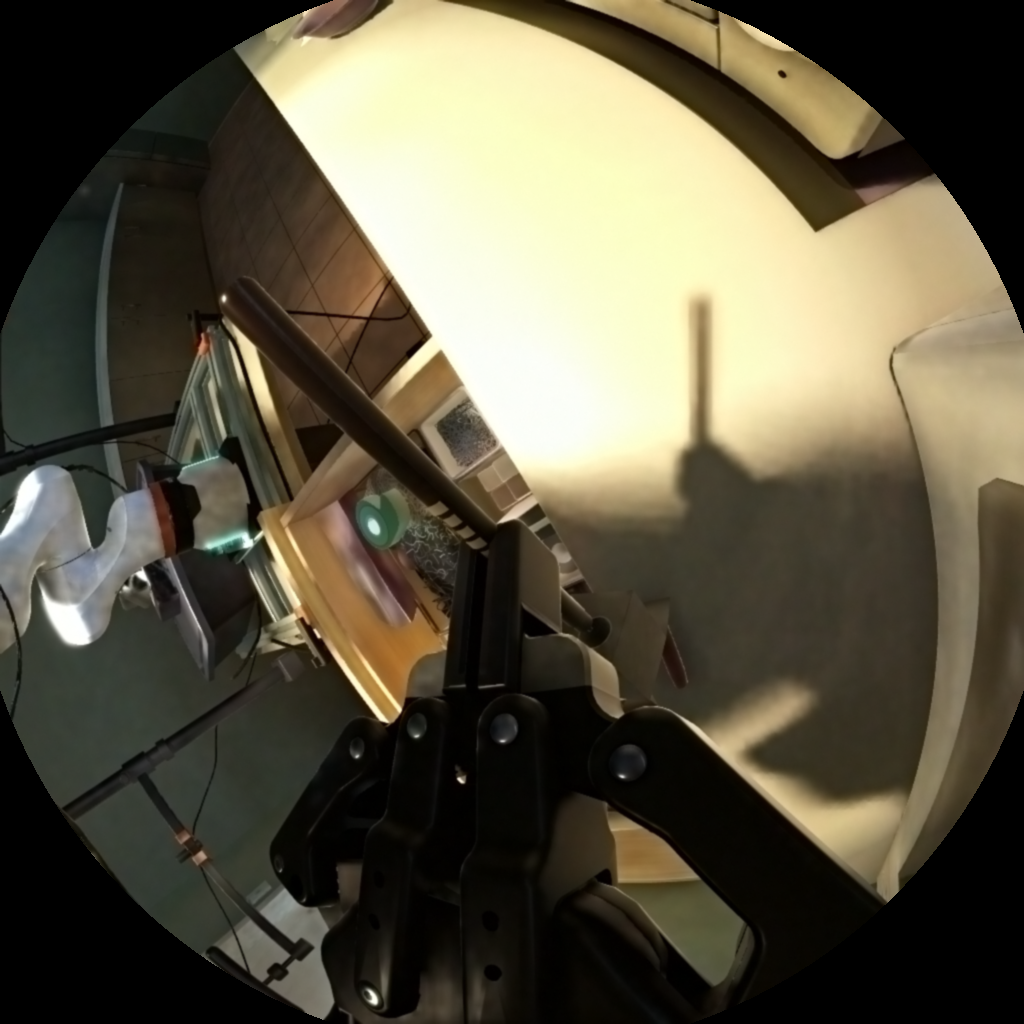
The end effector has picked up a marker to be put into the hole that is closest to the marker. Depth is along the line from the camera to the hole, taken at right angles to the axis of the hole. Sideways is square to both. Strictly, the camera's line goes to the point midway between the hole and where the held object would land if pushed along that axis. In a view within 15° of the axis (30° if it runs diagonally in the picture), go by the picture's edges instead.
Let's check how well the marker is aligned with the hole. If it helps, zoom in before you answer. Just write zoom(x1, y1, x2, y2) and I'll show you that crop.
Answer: zoom(510, 560, 620, 670)
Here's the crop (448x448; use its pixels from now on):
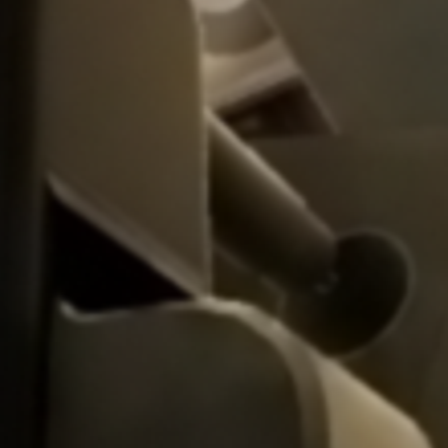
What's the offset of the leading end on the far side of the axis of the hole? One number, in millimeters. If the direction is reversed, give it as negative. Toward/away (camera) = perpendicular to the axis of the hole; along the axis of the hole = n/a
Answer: 0
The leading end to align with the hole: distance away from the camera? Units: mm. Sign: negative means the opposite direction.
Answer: 0
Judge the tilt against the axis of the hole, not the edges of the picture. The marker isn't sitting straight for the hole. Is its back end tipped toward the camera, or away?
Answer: Toward
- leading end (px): (329, 283)
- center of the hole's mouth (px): (344, 294)
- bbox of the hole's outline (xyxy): [282, 233, 409, 358]
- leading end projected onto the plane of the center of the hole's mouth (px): (344, 300)
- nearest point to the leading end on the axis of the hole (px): (328, 277)
